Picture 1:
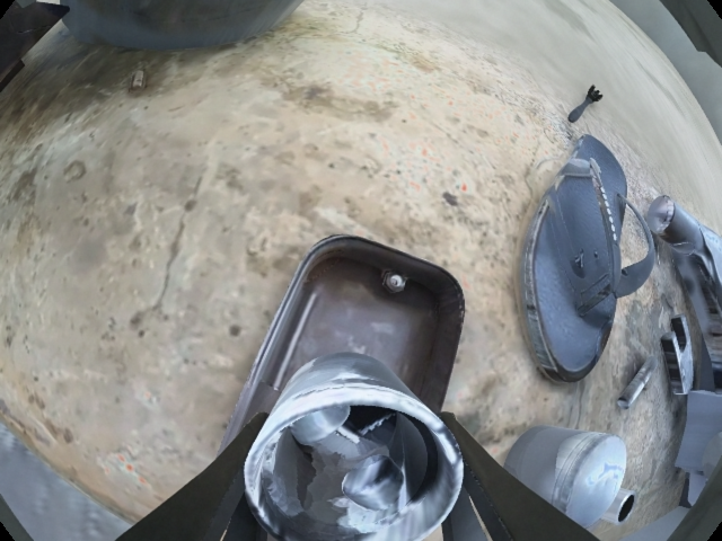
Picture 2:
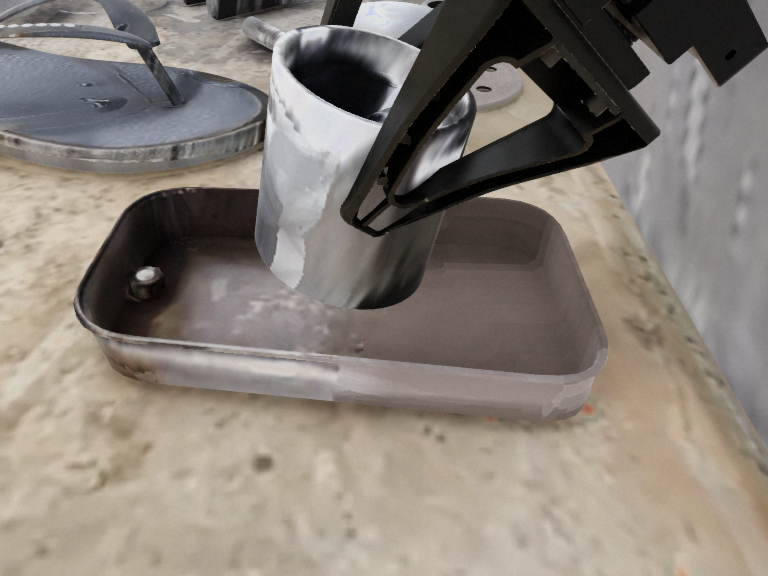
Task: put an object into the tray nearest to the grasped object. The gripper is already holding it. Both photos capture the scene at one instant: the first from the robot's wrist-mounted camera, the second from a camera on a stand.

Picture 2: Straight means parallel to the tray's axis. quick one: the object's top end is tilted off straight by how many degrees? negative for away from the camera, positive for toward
+6°

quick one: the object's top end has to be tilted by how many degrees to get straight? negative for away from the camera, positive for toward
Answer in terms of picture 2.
-6°

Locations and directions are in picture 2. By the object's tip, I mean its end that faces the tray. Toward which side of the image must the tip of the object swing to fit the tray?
Right

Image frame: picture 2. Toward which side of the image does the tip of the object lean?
Left
